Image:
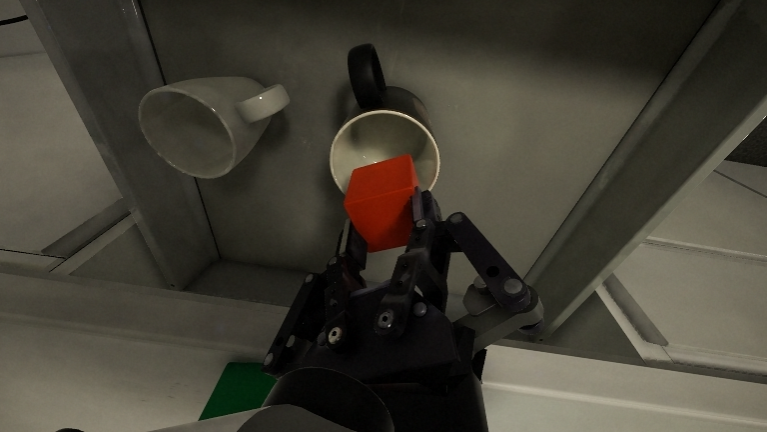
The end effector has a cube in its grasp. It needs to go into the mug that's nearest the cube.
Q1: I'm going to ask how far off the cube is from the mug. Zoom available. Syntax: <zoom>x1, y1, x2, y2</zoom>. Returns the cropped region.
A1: <zoom>310, 50, 540, 280</zoom>
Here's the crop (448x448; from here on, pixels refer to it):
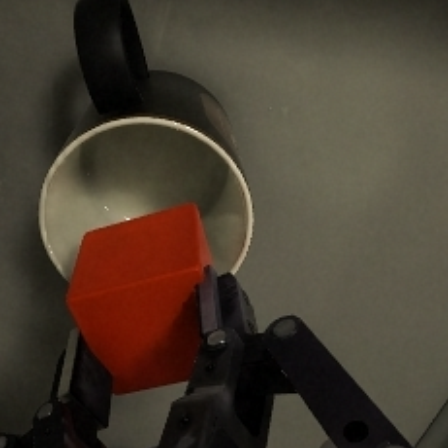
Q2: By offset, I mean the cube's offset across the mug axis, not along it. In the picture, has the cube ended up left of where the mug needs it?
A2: No
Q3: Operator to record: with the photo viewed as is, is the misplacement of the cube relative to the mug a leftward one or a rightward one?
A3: Rightward
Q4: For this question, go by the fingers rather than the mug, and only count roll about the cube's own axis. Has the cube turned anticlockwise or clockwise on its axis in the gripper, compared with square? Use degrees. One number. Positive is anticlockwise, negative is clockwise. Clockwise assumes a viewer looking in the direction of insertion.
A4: -14
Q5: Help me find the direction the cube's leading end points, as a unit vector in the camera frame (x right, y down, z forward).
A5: [0.04, -0.62, 0.79]
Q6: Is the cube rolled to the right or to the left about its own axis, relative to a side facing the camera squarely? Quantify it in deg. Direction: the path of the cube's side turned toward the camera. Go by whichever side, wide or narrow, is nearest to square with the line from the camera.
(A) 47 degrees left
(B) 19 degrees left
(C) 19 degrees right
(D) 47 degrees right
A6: B
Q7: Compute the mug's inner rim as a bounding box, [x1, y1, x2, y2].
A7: [44, 124, 247, 311]
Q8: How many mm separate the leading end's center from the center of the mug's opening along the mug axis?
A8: 1.7 mm
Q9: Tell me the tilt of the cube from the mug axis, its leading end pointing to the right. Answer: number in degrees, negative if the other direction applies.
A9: -2
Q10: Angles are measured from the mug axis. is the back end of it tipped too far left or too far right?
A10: right
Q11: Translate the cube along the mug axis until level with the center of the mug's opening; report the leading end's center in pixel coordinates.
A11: x=156, y=264
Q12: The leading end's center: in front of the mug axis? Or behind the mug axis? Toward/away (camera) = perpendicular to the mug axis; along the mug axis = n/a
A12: behind
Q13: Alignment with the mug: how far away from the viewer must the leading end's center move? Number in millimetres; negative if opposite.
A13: -16.3
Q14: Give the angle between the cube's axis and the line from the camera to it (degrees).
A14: 32 degrees
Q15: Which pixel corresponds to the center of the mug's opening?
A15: x=144, y=228
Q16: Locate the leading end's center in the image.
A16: x=155, y=266
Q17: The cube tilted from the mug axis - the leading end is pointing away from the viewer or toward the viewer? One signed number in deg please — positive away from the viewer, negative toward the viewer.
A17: -1
